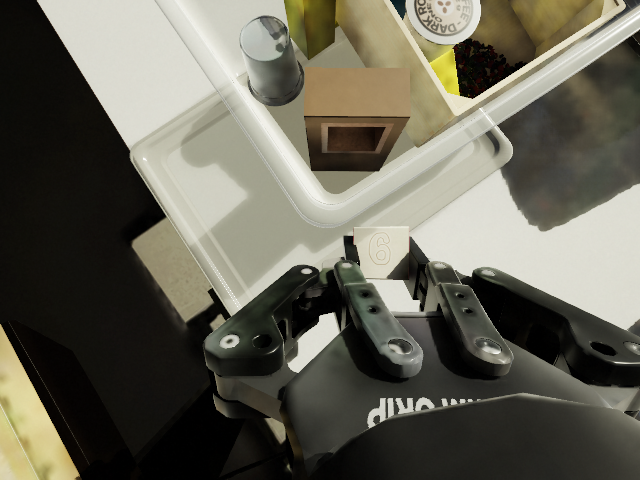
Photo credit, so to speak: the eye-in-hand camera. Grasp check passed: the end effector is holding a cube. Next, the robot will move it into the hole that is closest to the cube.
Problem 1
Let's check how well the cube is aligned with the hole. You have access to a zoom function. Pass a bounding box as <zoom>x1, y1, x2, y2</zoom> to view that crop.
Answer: <zoom>240, 70, 510, 340</zoom>
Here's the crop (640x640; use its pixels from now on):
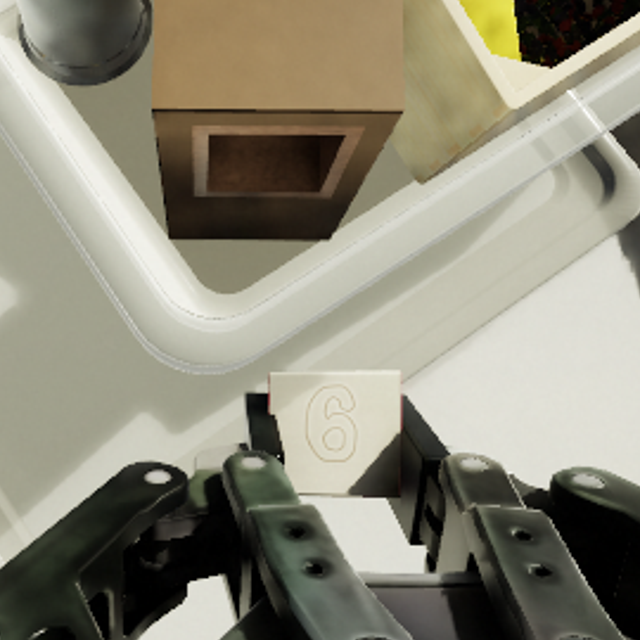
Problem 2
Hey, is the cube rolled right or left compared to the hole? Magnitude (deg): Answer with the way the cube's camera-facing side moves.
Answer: Left, 9 degrees
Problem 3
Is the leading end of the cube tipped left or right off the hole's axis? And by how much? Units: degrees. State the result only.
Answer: 0 degrees
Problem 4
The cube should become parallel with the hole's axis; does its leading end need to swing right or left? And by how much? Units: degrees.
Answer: 0 degrees
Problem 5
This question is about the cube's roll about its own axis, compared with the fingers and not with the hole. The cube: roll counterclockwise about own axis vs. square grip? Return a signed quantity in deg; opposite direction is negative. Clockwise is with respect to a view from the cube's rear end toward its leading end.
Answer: 9
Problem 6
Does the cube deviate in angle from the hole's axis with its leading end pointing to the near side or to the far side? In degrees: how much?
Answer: Near side, 1 degree
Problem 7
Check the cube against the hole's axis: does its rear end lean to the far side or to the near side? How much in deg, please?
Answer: Far side, 1 degree
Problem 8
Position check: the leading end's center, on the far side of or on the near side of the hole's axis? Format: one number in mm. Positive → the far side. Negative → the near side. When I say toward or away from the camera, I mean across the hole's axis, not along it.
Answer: -1.3
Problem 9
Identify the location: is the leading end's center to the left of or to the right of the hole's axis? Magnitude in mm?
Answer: Right, 16.0 mm
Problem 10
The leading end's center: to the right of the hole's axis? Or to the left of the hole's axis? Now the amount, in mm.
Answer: Right, 16.0 mm
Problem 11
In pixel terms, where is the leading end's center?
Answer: [331, 378]
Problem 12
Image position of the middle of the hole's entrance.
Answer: [269, 165]
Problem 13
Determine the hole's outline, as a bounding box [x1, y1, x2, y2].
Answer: [206, 133, 345, 192]
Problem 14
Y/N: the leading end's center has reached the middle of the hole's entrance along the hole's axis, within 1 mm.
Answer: No
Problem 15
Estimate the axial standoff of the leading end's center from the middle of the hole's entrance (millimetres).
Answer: 59.0 mm
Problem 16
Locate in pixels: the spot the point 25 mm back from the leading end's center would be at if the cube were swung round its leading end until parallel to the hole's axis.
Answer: [331, 476]
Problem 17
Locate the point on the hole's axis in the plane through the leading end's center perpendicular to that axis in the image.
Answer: [268, 379]
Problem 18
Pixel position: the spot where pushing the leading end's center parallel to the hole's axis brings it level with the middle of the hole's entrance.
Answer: [329, 160]
